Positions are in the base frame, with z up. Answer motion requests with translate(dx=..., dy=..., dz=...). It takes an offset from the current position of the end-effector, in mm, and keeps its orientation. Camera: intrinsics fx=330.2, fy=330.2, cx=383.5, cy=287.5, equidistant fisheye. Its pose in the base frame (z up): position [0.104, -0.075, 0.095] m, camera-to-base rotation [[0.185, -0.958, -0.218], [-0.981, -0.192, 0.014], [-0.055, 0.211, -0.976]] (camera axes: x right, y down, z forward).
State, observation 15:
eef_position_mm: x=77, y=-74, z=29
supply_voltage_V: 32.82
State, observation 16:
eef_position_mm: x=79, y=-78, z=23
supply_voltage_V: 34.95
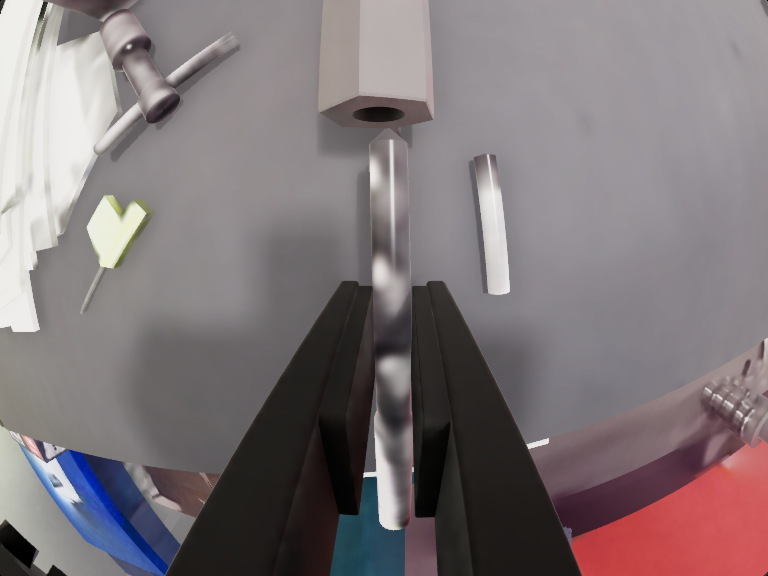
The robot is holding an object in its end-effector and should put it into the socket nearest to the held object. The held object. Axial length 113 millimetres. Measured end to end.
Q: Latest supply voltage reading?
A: 34.95 V

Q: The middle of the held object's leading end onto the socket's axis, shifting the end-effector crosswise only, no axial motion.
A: translate(dx=0, dy=2, dz=-1)

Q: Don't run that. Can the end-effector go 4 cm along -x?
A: translate(dx=-40, dy=0, dz=0)

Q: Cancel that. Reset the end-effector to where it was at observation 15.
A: translate(dx=-2, dy=4, dz=6)
